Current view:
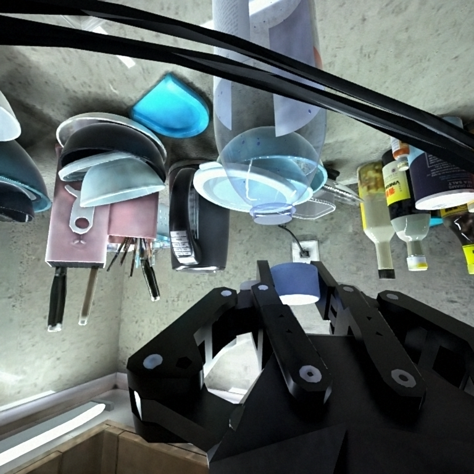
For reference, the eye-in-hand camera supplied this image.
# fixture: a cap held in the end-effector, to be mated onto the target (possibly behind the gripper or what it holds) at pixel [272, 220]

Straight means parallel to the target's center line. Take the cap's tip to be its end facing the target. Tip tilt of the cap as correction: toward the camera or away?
As correction, the tip should be tilted 15° toward the camera.

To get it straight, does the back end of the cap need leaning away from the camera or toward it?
Away from the camera

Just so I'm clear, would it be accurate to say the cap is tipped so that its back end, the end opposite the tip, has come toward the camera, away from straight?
Yes

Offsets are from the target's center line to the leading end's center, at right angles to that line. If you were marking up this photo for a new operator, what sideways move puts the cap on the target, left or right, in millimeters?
Left, 10.8 mm

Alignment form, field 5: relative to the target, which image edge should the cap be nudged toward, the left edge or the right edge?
Left edge

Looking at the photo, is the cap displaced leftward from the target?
No
